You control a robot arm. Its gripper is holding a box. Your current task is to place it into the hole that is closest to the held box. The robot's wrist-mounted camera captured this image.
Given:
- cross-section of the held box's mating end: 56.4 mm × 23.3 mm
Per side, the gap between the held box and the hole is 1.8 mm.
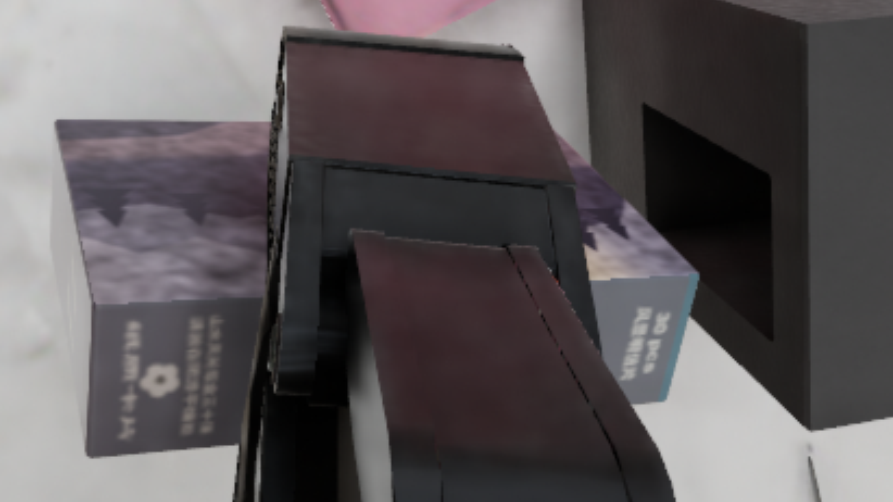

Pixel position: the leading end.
(604, 251)
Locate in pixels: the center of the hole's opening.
(700, 208)
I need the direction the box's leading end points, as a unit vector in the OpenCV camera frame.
[0.90, 0.00, 0.43]
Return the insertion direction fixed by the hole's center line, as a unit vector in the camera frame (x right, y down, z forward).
[0.97, -0.12, 0.22]
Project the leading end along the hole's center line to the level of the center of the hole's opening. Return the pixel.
(703, 237)
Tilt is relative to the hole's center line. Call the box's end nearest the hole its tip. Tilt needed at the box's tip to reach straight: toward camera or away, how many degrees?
Toward, 14°
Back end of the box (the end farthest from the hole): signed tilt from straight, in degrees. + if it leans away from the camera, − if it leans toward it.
-14°
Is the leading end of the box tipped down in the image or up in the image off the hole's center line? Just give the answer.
Down
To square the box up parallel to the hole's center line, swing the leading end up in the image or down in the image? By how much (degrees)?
Up, 5°
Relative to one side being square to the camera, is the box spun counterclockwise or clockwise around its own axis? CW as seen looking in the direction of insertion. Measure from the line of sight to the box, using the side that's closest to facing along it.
Clockwise
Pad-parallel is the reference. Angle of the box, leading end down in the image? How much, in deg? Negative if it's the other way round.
0
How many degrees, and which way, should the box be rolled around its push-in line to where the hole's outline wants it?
13° counterclockwise.
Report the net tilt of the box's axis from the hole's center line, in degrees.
15°
